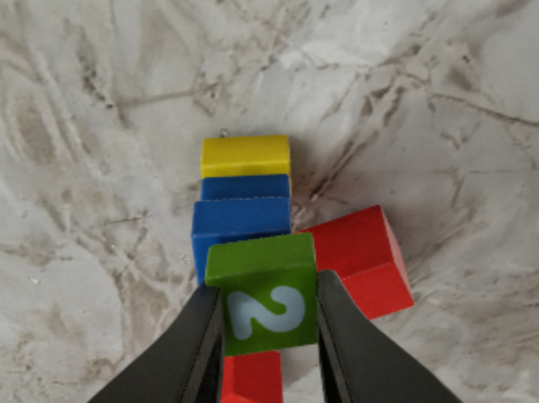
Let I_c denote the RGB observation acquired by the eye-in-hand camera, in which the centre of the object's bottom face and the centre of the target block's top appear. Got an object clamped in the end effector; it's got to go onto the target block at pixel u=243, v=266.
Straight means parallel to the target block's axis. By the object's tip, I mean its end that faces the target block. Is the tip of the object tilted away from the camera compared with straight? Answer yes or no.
yes
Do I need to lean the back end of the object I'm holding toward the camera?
No.
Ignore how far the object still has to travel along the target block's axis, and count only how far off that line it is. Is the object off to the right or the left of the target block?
It's off to the right.
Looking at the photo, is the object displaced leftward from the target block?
No
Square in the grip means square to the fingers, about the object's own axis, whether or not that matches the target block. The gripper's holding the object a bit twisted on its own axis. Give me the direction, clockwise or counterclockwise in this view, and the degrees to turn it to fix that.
Clockwise, 6°
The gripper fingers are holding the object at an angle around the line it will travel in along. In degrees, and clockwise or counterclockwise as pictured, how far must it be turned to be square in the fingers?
6 degrees, clockwise
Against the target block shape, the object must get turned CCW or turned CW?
CW
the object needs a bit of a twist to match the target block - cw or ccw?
cw
